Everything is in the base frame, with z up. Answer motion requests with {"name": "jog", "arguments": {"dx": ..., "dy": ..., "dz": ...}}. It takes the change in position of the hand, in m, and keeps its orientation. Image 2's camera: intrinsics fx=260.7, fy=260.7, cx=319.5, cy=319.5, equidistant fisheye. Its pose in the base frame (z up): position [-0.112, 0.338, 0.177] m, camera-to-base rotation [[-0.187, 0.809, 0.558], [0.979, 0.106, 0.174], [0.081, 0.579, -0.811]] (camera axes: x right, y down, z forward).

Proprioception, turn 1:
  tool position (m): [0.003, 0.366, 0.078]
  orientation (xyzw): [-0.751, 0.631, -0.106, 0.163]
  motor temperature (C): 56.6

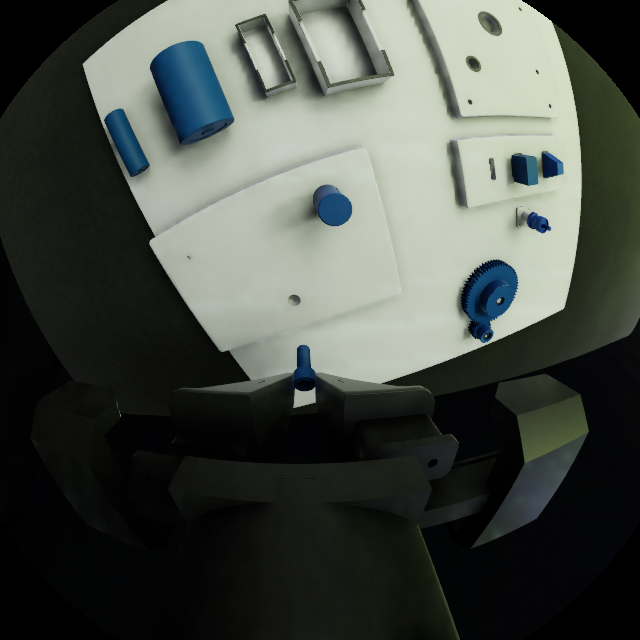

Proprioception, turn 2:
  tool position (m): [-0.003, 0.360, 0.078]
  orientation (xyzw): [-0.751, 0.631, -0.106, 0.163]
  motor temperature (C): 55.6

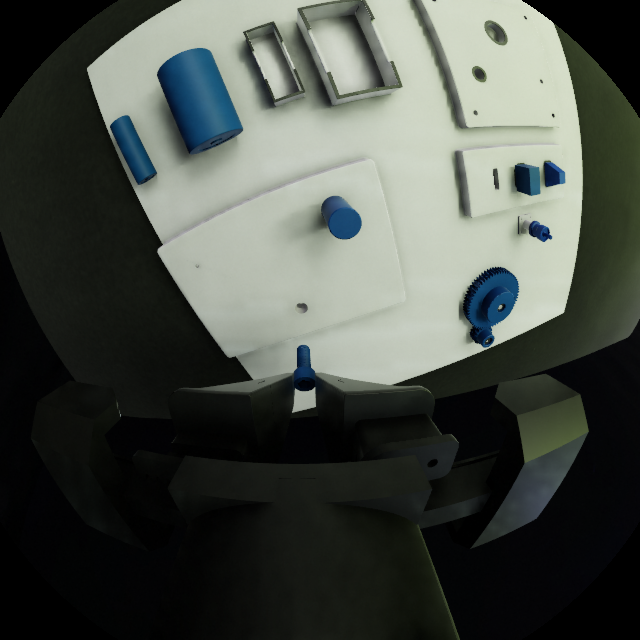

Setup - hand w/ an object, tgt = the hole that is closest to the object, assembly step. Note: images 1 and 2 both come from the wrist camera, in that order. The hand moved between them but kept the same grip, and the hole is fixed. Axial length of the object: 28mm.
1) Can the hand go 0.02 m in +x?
{"name": "jog", "arguments": {"dx": 0.020, "dy": 0.000, "dz": 0.000}}
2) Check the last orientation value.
[-0.751, 0.631, -0.106, 0.163]
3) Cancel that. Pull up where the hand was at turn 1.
[0.003, 0.366, 0.078]
